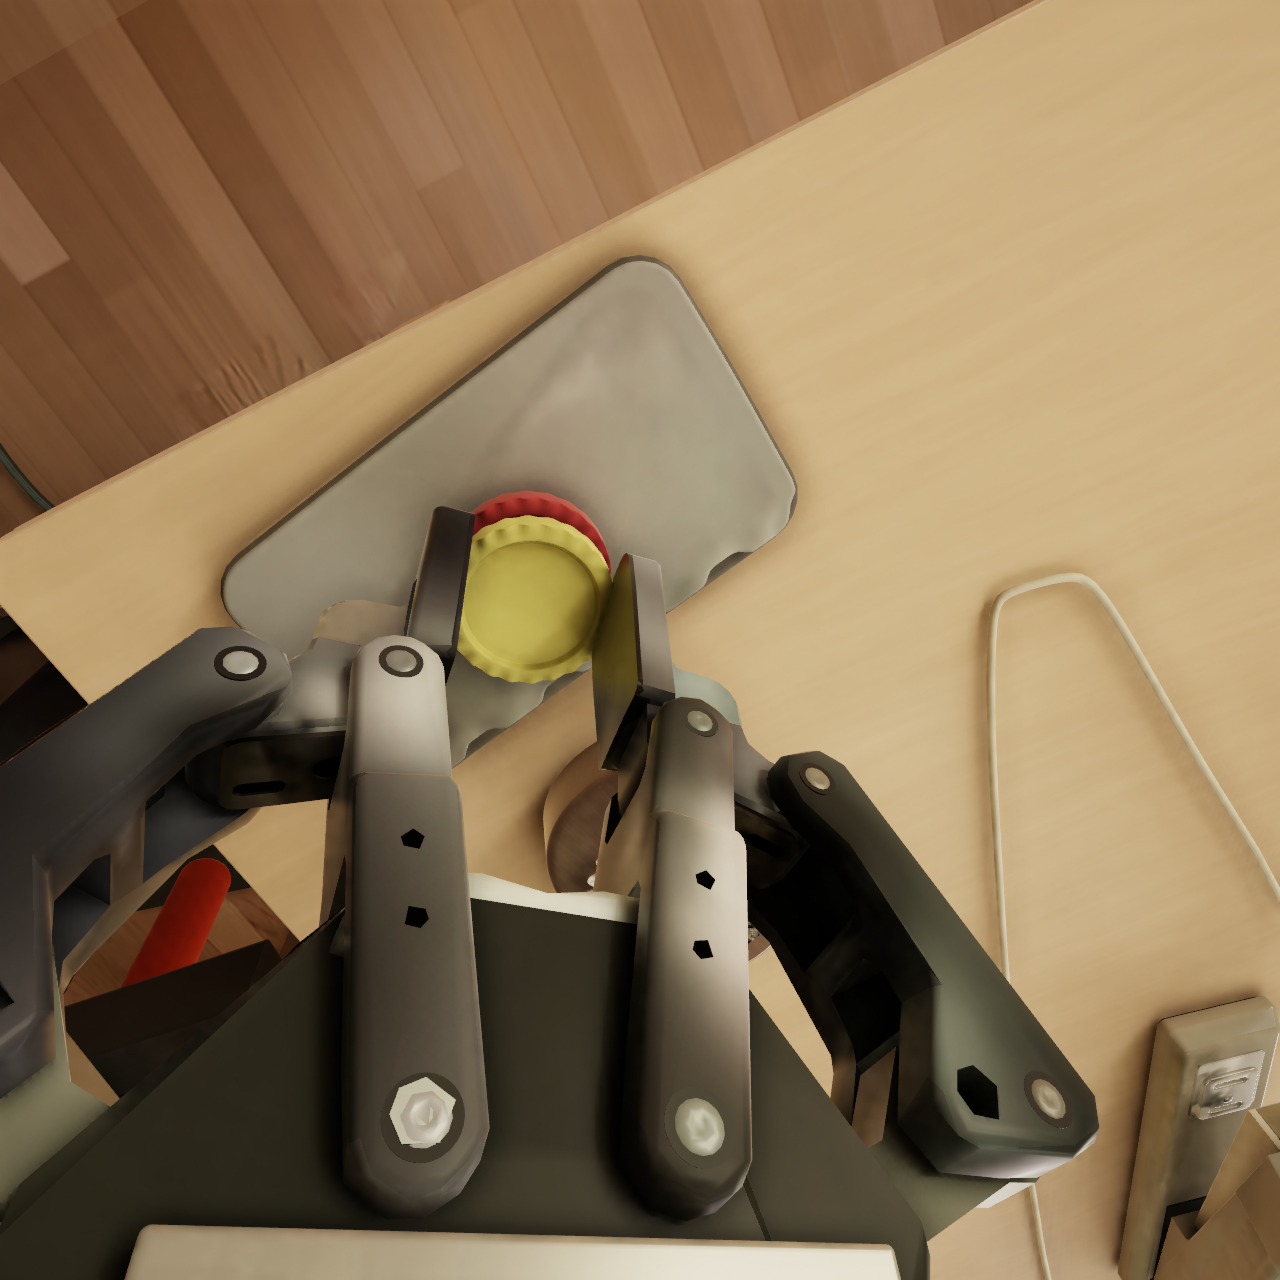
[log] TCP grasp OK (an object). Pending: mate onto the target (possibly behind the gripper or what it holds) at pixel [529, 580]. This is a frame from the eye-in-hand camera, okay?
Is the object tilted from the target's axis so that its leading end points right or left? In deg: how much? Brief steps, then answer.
Leading end at [529, 595]
10 mm back along its center line: [532, 616]
If it were straight, that would be at [531, 615]
The difference has a component of 0.9 px right
At about 5.59 px/mm, that's 0.9 / 5.59 = 0.2 mm
Its tail end leans asin(0.2 / 10) = 1° that way, so its leading end points left
So: Left, 1 degree
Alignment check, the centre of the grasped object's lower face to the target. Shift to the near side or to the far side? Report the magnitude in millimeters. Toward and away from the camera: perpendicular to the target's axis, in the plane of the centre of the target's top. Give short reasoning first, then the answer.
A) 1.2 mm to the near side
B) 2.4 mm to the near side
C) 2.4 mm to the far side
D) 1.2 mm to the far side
Leading end at [529, 595], target at [529, 580]
Gap along the axis ≈ 1.7 mm
Pushed straight on, it lands at [528, 592]
Its miss has a component of 12.0 px to the far side
Scale that way ≈ 4.91 px/mm
Offset = 12.0 / 4.91 = 2.4 mm
So: B
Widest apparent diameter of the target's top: 168 px
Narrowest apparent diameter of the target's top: 156 px
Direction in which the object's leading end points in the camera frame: [-0.17, -0.42, 0.89]
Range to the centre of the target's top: 16.7 cm
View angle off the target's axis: 20 degrees
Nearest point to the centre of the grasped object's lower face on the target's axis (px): [529, 583]
